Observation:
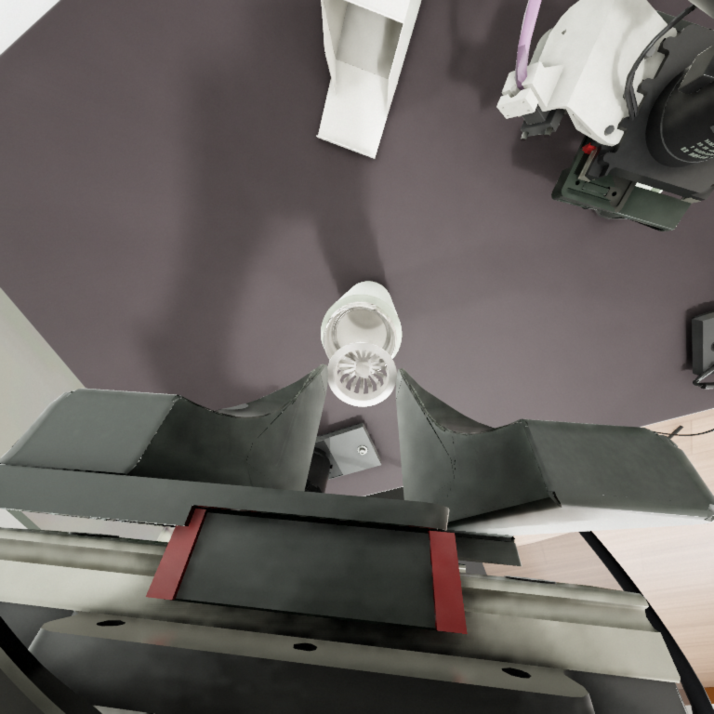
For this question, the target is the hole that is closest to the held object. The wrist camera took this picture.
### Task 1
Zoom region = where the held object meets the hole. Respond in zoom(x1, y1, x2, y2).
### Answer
zoom(270, 240, 460, 430)
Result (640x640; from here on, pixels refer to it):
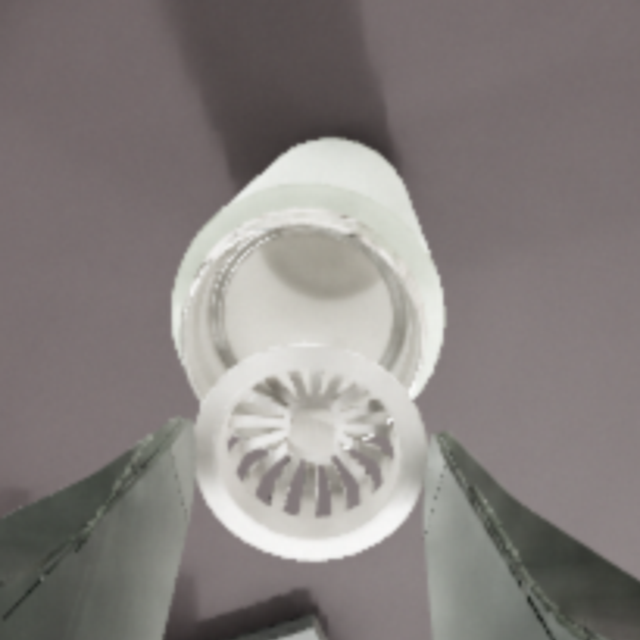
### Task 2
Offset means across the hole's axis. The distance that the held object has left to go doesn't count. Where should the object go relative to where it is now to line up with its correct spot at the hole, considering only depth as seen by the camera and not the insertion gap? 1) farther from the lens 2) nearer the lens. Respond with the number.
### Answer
2
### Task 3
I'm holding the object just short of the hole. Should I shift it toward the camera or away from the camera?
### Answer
I should shift it toward the camera.
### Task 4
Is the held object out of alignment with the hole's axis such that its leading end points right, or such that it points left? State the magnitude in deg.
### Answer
0.0 degrees
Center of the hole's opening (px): [300, 344]
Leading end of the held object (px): [313, 422]
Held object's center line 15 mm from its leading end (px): [309, 453]
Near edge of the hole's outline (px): [322, 227]
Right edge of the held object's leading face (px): [390, 436]
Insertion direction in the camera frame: [0.08, -0.34, 0.94]
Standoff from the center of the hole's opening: 9 mm
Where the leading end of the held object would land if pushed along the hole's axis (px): [316, 405]
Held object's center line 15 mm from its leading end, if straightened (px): [309, 453]
